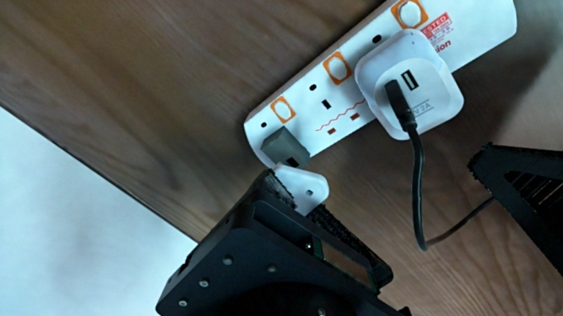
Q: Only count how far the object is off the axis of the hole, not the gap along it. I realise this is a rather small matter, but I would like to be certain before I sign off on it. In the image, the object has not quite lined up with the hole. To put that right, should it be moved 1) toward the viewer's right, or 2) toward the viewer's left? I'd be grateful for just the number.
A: 1
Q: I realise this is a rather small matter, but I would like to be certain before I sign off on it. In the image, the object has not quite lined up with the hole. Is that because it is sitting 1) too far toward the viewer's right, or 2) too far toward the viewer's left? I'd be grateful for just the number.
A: 2
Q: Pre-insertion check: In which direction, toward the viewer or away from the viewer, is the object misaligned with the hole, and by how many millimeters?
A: Toward the viewer, 5.1 mm
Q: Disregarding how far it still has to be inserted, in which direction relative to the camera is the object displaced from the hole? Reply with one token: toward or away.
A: toward
